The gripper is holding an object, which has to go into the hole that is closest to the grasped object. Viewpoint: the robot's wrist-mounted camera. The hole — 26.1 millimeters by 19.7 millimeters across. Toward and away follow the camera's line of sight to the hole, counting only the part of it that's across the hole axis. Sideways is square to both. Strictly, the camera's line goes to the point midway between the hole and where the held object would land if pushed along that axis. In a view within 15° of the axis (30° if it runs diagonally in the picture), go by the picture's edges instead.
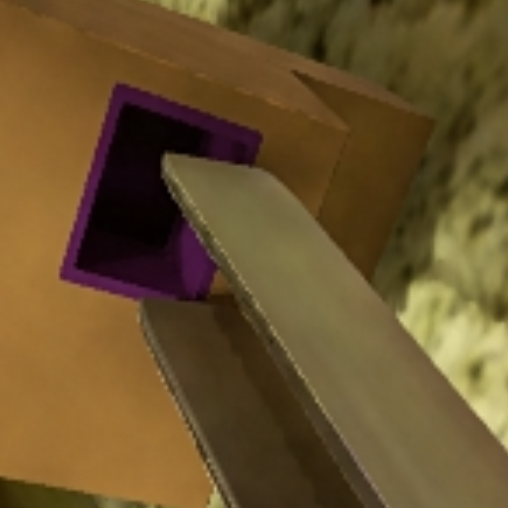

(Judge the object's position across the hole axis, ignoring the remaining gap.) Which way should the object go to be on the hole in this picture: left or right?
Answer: left
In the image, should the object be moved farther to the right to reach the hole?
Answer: No
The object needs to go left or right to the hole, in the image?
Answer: Left
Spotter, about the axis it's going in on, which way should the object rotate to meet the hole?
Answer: Clockwise
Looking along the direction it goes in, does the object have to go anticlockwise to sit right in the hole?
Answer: No
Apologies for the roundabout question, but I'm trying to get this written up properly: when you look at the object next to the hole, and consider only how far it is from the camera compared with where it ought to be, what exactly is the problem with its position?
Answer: It's too far from the camera
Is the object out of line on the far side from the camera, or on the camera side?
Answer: On the far side from the camera, 5.2 mm.
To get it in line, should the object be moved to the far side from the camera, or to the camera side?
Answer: To the camera side, 5.2 mm.
